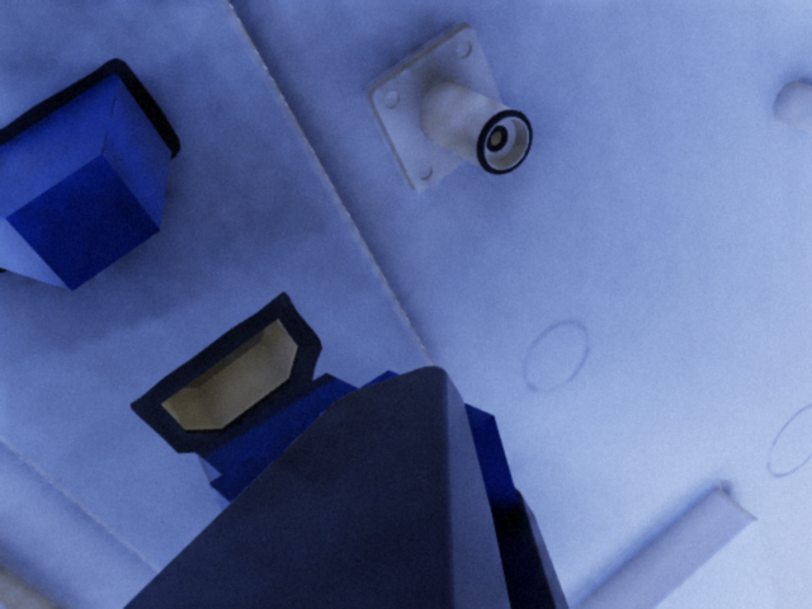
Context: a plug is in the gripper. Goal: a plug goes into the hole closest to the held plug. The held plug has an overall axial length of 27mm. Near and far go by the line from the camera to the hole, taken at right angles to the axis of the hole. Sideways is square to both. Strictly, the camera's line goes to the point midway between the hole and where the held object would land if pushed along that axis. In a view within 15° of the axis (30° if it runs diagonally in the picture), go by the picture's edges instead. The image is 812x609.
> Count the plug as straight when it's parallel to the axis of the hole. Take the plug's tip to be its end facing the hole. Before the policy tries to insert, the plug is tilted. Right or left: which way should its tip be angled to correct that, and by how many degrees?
Right, 12 degrees

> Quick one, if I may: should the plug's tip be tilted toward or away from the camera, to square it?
Toward

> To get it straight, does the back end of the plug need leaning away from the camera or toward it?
Away from the camera

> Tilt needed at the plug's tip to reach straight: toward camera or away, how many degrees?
Toward, 11°

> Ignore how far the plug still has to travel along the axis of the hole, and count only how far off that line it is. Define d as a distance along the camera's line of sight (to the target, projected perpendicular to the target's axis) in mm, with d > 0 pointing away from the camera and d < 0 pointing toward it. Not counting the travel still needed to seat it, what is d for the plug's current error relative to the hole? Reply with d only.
-6.3

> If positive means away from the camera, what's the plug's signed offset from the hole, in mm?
-6.3 mm

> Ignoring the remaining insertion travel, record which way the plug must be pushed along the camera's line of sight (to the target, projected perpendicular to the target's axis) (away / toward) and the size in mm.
Away, 6.3 mm
